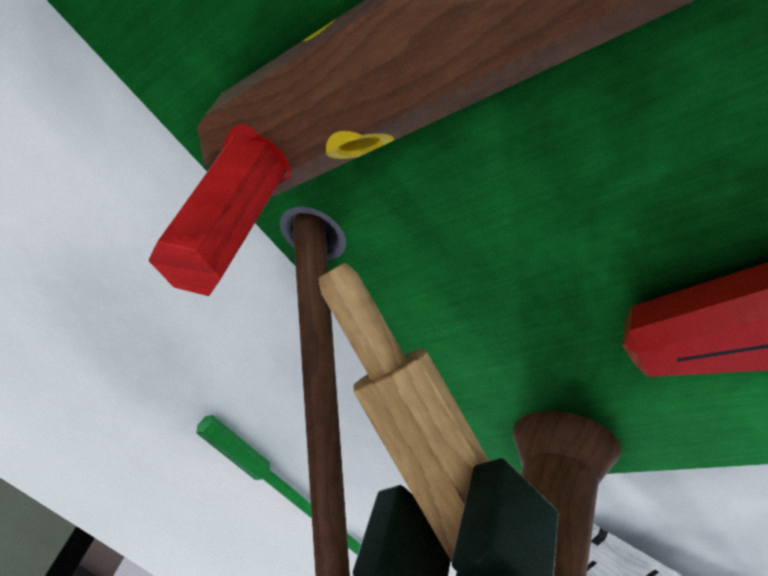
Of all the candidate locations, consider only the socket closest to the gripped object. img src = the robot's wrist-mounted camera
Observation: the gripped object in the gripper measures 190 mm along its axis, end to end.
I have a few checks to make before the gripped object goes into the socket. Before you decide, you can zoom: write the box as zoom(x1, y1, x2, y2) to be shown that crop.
zoom(120, 110, 470, 460)
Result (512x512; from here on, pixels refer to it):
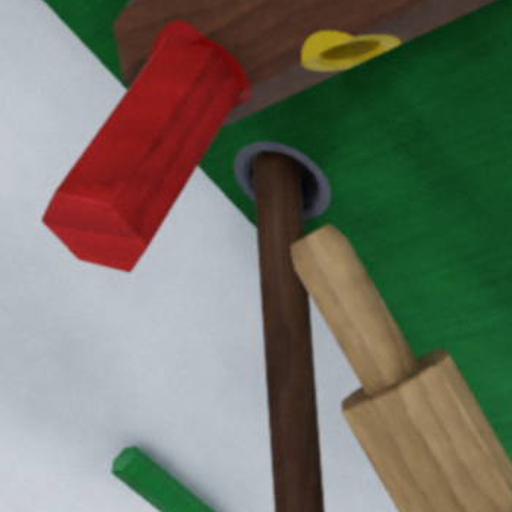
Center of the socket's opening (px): (351, 52)
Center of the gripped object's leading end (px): (309, 233)
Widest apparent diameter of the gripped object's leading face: 53 px
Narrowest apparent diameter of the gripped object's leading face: 0 px
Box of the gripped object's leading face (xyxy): [286, 220, 332, 246]
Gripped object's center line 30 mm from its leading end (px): (422, 429)
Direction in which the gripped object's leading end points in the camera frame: [-0.49, -0.87, -0.06]
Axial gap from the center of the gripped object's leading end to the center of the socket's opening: 24.1 mm
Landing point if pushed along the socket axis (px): (272, 58)

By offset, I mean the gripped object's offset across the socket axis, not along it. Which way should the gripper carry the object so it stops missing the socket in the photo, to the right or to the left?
It should carry it to the right.

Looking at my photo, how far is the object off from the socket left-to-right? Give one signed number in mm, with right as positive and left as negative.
-10.6 mm

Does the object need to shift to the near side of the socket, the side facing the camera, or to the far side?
far

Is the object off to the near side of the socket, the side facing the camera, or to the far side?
near

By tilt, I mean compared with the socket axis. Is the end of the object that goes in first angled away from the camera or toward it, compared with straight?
toward

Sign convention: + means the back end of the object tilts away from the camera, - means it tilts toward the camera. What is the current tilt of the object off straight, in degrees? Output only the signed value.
+8
